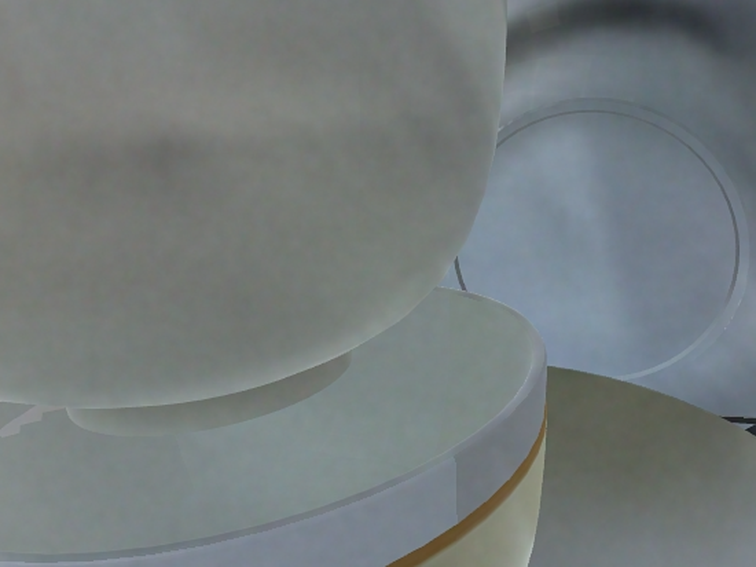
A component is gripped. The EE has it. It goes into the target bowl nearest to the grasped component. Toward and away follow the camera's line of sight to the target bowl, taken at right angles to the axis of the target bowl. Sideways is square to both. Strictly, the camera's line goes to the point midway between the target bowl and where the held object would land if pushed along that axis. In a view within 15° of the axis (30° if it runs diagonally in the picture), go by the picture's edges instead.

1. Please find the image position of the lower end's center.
(218, 372)
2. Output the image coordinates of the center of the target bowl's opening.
(248, 367)
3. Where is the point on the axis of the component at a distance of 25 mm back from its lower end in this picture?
(197, 238)
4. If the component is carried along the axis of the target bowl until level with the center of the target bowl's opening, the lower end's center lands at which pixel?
(220, 383)
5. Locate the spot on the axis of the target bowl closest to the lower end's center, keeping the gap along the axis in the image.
(246, 357)
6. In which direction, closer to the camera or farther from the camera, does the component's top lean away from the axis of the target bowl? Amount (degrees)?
1 deg farther
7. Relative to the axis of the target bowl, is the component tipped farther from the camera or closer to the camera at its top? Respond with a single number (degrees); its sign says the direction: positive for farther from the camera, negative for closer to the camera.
1
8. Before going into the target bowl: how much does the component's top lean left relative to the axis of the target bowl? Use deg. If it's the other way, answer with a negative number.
-1
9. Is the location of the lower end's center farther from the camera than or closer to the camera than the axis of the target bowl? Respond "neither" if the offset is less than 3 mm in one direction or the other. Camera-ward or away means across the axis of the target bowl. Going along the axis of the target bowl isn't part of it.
closer
